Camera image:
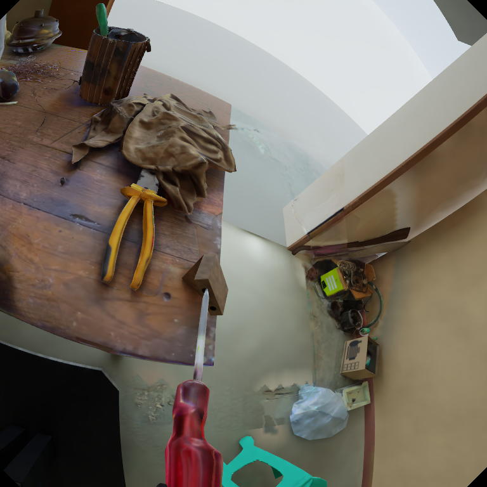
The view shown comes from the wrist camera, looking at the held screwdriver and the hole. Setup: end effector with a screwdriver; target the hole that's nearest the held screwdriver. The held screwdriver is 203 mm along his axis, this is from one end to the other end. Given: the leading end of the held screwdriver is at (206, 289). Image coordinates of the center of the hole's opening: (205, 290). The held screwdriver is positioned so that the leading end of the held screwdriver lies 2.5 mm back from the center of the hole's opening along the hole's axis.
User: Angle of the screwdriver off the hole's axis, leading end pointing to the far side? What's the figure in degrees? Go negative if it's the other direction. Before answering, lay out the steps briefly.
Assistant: Leading end at (206, 289)
50 mm back along its center line: (201, 330)
If it were straight, that would be at (193, 335)
The difference has a component of 5.4 px to the near side
At about 0.66 px/mm, that's 5.4 / 0.66 = 8.2 mm
Its back end leans asin(8.2 / 50) = 9° that way, so its leading end points to the far side
=> 9
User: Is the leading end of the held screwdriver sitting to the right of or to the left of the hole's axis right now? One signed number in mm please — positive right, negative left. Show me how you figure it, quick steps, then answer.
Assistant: Leading end at (206, 289), hole at (205, 290)
Gap along the axis ≈ 2.5 mm
Pushed straight in, it lands at (207, 287)
Its miss has a component of 1.2 px right
Scale that way ≈ 1.08 px/mm
Offset = 1.2 / 1.08 = 1.1 mm
=> 1.1
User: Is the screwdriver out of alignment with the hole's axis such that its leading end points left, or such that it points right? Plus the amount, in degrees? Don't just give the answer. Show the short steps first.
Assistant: Leading end at (206, 289)
50 mm back along its center line: (201, 330)
If it were straight, that would be at (193, 335)
The difference has a component of 6.2 px right
At about 1.33 px/mm, that's 6.2 / 1.33 = 4.7 mm
Its back end leans asin(4.7 / 50) = 5° that way, so its leading end points left
=> left, 5°
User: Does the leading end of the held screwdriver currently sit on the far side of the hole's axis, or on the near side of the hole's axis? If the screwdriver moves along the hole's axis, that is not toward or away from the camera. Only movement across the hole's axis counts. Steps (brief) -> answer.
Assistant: Leading end at (206, 289), hole at (205, 290)
Gap along the axis ≈ 2.5 mm
Pushed straight in, it lands at (207, 287)
Its miss has a component of 3.7 px to the near side
Scale that way ≈ 0.72 px/mm
Offset = 3.7 / 0.72 = 5.1 mm
=> near side
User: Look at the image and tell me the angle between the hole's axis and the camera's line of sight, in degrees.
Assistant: 49°
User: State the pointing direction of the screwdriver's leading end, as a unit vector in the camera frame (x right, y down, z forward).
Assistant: [-0.04, -0.45, 0.89]
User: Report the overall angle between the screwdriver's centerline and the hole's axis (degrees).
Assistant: 11°
